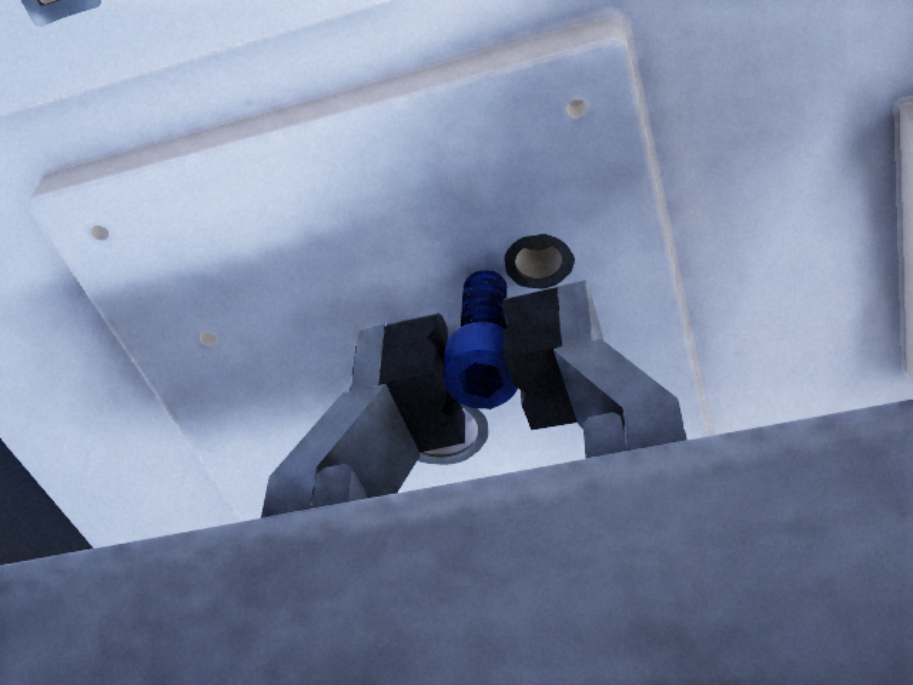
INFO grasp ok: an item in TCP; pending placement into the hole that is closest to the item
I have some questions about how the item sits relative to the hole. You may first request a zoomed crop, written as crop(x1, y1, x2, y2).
crop(350, 180, 640, 470)
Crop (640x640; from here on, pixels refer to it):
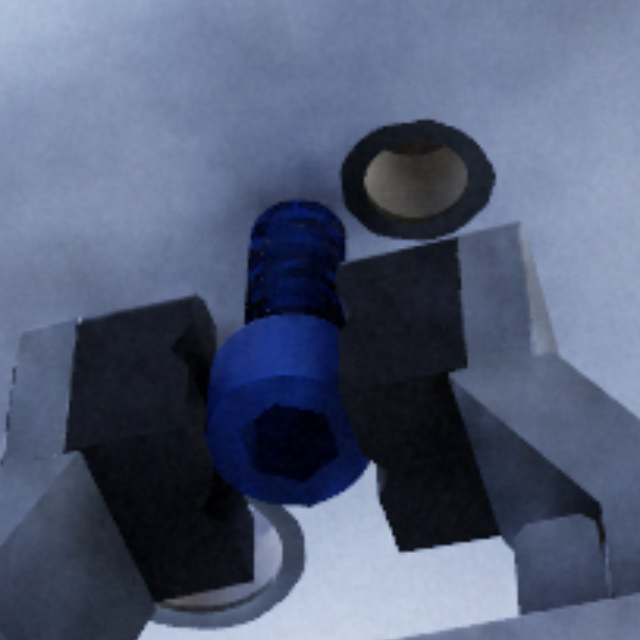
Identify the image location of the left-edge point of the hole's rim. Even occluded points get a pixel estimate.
[364, 184]
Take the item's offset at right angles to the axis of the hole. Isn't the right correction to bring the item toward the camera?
Yes
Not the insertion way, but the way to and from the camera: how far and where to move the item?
3 mm closer to the camera
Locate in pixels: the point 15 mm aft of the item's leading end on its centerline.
[289, 341]
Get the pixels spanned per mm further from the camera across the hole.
9.6
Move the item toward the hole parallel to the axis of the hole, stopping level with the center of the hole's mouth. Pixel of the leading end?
[298, 217]
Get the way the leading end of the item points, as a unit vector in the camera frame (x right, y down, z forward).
[0.07, -0.60, 0.80]
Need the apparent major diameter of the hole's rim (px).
103
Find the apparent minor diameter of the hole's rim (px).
83
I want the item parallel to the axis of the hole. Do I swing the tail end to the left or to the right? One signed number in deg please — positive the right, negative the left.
2
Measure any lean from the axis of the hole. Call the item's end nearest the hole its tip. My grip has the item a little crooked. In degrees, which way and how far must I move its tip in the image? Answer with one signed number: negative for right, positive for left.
2°
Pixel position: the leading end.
[298, 236]
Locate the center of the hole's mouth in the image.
[416, 182]
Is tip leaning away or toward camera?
away
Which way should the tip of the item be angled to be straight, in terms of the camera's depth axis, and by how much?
Toward the camera, 4°
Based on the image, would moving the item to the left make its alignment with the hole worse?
Yes
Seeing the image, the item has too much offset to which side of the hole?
The left
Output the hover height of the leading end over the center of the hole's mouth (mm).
3
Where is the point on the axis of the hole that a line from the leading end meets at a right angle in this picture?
[417, 201]
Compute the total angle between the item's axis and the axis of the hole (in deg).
4
